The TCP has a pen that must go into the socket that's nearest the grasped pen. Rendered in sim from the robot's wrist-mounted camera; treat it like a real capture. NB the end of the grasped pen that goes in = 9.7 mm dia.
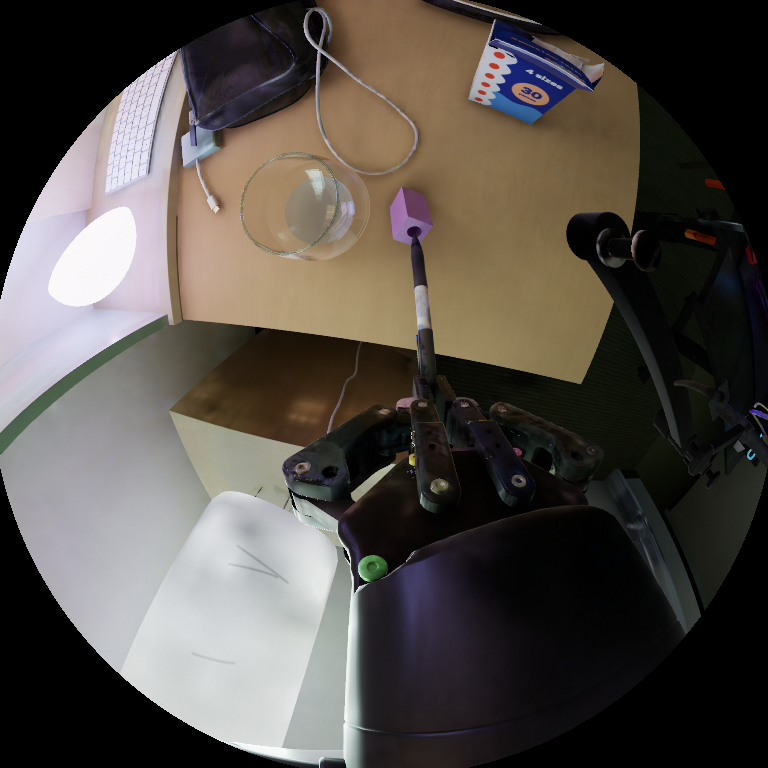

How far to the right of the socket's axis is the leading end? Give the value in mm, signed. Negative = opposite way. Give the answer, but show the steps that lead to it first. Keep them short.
Leading end at (414, 233), socket at (414, 231)
Gap along the axis ≈ 2.2 mm
Pushed straight in, it lands at (414, 232)
Its miss has a component of 0.3 px to the left
Scale that way ≈ 1.29 px/mm
Offset = 0.3 / 1.29 = 0.2 mm
Answer: -0.2

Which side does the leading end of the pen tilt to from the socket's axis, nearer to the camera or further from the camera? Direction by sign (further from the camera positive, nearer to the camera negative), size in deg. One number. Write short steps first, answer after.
Leading end at (414, 233)
50 mm back along its center line: (421, 288)
If it were straight, that would be at (422, 279)
The difference has a component of 9.3 px further from the camera
At about 0.98 px/mm, that's 9.3 / 0.98 = 9.5 mm
Its back end leans asin(9.5 / 50) = 11° that way, so its leading end points nearer to the camera
Answer: -11

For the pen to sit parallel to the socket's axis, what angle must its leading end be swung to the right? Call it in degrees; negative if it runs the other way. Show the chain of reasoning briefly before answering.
Leading end at (414, 233)
50 mm back along its center line: (421, 288)
If it were straight, that would be at (422, 279)
The difference has a component of 3.0 px to the left
At about 1.49 px/mm, that's 3.0 / 1.49 = 2.0 mm
Its back end leans asin(2.0 / 50) = 2° that way, so its leading end points to the right
Answer: -2

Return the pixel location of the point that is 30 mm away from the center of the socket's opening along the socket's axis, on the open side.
(419, 256)

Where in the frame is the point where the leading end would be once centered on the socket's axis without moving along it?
(414, 233)

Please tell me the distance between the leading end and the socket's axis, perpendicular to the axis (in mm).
0.4
